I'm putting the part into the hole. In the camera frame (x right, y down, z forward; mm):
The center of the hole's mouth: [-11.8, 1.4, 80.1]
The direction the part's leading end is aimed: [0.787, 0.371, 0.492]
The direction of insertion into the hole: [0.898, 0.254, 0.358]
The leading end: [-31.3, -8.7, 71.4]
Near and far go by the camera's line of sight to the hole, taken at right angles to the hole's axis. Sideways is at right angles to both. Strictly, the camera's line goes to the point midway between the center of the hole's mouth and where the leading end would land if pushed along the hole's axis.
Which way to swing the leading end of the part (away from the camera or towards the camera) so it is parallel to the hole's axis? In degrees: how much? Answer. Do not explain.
Towards, 9°
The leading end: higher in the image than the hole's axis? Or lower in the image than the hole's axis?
Higher
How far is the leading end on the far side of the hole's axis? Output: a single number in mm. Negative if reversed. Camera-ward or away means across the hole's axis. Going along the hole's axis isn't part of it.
-0.6
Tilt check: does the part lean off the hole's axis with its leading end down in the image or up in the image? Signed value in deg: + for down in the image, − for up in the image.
8
